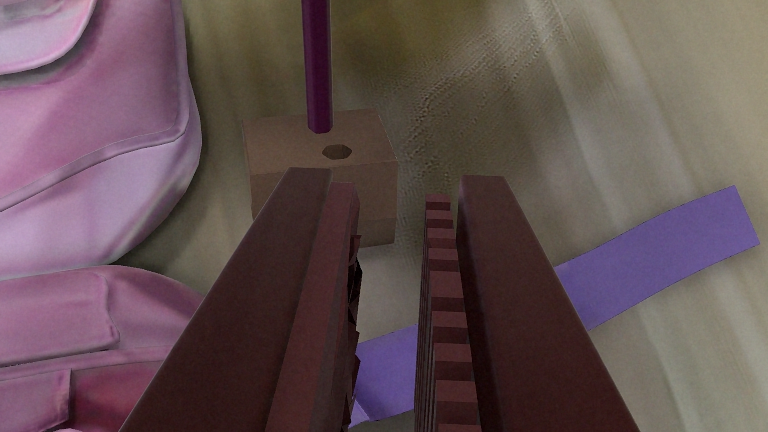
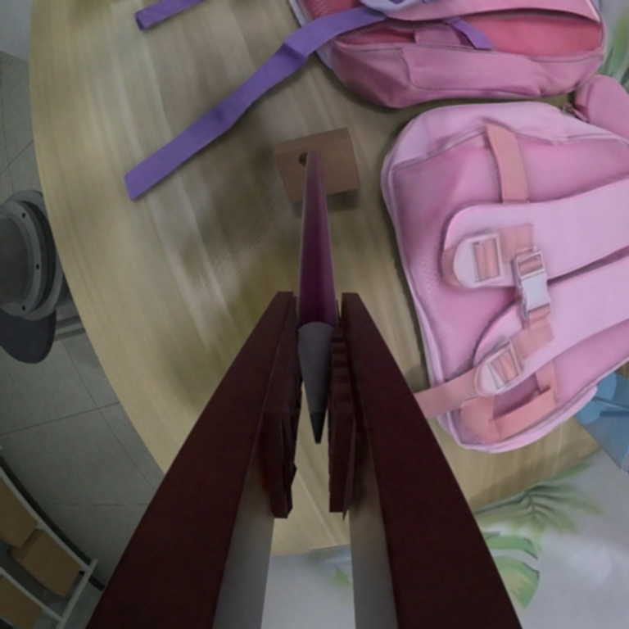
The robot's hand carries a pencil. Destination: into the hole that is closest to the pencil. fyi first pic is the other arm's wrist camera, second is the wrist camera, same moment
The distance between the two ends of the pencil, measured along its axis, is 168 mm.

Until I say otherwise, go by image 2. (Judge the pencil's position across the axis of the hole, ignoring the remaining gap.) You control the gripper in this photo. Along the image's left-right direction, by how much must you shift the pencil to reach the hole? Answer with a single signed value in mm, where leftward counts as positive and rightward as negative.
+4.4 mm
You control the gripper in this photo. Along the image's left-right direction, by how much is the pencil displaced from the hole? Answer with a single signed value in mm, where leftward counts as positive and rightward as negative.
-4.4 mm
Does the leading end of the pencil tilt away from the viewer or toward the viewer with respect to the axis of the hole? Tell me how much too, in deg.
Away, 9°
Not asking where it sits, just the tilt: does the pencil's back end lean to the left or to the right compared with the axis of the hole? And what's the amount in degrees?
Left, 1°
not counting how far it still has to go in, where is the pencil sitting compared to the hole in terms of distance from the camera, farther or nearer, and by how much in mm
nearer, 7.6 mm
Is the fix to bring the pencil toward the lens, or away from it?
Away from the lens, 7.6 mm.
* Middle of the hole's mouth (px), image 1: (336, 151)
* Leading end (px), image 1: (320, 126)
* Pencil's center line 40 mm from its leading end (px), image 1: (316, 17)
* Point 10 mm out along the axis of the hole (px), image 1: (336, 125)
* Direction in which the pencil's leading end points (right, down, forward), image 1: [-0.02, 0.72, 0.69]
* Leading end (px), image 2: (313, 155)
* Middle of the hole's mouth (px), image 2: (306, 159)
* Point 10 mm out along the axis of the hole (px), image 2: (306, 165)
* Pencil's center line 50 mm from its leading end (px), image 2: (314, 179)
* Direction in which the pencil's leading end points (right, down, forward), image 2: [-0.01, -0.65, 0.76]
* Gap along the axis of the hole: 13.7 mm
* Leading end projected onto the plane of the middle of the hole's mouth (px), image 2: (313, 148)
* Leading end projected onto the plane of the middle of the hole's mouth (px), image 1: (321, 163)
